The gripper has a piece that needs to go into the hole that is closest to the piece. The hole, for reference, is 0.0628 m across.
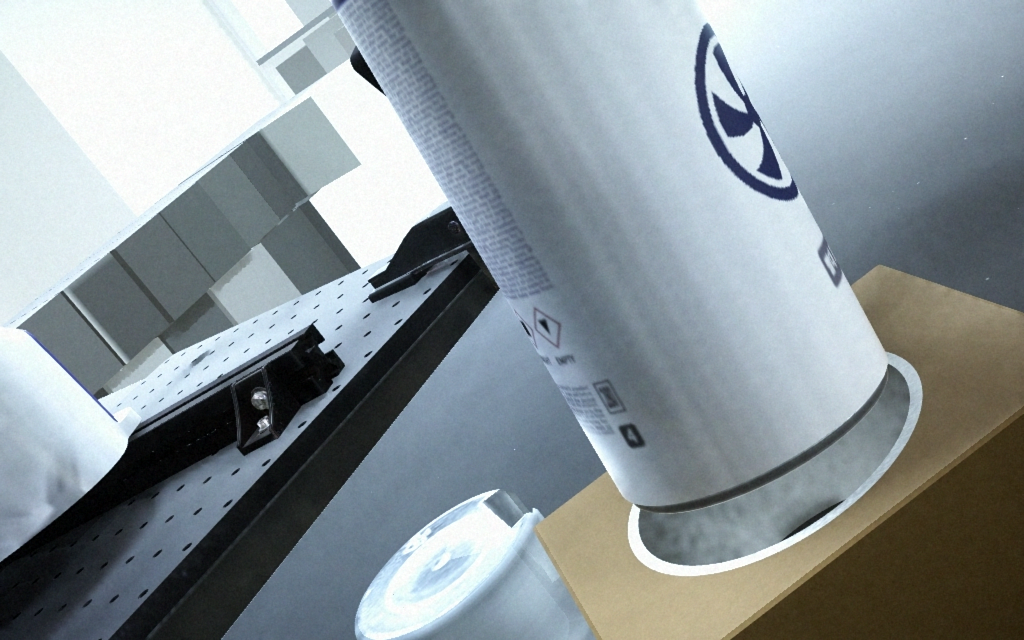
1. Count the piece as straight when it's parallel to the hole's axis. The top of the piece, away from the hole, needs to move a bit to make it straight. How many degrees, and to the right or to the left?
5° to the left
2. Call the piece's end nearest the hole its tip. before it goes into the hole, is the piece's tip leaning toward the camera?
yes
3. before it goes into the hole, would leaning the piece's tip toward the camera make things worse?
yes
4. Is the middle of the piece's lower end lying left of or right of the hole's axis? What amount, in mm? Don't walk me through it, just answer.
right, 1 mm
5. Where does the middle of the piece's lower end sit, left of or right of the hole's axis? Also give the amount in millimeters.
right, 1 mm
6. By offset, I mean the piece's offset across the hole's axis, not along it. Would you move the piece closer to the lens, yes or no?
Yes
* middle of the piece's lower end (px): [755, 431]
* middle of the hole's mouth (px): [767, 455]
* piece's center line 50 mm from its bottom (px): [636, 220]
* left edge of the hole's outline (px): [640, 539]
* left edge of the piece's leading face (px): [631, 500]
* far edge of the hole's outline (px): [730, 402]
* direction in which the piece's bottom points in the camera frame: [0.50, 0.85, 0.17]
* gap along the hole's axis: 6 mm
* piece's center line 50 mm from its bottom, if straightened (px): [622, 238]
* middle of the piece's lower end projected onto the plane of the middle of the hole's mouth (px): [769, 451]
